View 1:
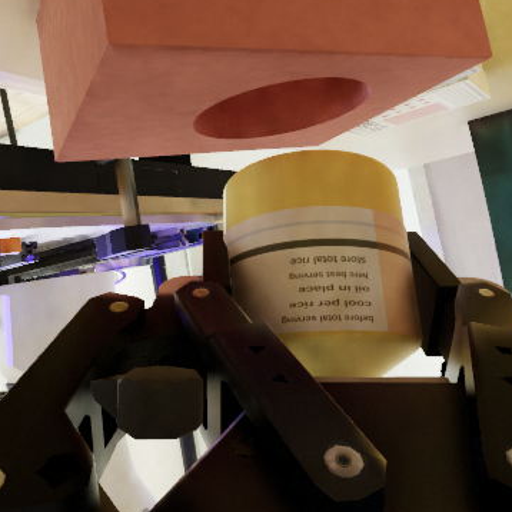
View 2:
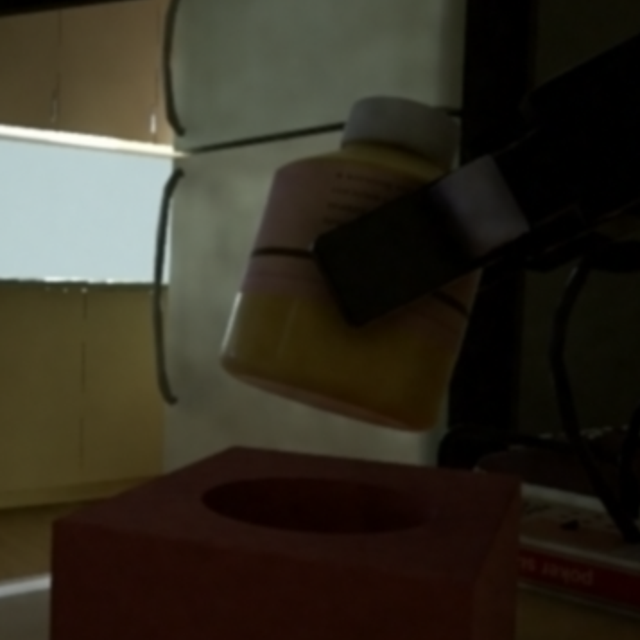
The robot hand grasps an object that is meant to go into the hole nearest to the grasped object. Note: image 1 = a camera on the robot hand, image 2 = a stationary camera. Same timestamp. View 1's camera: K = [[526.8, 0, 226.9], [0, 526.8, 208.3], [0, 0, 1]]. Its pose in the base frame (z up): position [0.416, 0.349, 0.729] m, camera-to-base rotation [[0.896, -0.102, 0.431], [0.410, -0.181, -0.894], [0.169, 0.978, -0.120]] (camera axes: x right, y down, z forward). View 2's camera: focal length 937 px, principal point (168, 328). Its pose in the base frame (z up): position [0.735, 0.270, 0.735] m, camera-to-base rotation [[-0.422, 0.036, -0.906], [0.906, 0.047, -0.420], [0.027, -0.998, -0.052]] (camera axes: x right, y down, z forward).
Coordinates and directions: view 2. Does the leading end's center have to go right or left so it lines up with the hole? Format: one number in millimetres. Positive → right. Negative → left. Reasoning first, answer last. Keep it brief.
Leading end at (321, 403), hole at (316, 502)
Gap along the axis ≈ 25.2 mm
Pushed straight in, it lands at (318, 506)
Its miss has a component of 1.8 px right
Scale that way ≈ 4.11 px/mm
Offset = 1.8 / 4.11 = 0.4 mm
=> -0.4

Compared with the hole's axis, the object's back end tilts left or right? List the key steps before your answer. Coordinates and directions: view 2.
Leading end at (321, 403)
50 mm back along its center line: (379, 210)
If it were straight, that would be at (329, 196)
The difference has a component of 51.4 px right
At about 4.17 px/mm, that's 51.4 / 4.17 = 12.3 mm
Its back end leans asin(12.3 / 50) = 14° that way, so its leading end points left
=> Right

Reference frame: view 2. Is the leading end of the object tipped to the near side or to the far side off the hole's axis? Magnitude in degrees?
11° to the near side

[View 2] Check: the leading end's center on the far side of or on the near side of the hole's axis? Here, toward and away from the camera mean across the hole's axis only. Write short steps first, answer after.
View 2: leading end at (321, 403), hole at (316, 502)
View 1: leading end at (307, 185), hole at (280, 112)
Let g be the gap along the axis, d the offset away from view 2's camera, and s the offset to the right in view 2
s ≈ 0.4 mm
In view 2 it looks 23.6 mm out along the axis: 0.97 g + 0.23 d = 23.6
In view 1 it looks 4.2 mm across the axis (right is positive): -0.95 d + 0.31 s = 4.2
Solving: g = 25.3 mm, d = -4.3 mm
=> Near side
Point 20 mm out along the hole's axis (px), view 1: (292, 171)
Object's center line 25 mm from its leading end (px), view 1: (313, 259)
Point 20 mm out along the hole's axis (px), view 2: (319, 422)
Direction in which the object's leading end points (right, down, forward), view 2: [-0.30, 0.95, -0.10]
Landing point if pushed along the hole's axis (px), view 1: (293, 110)
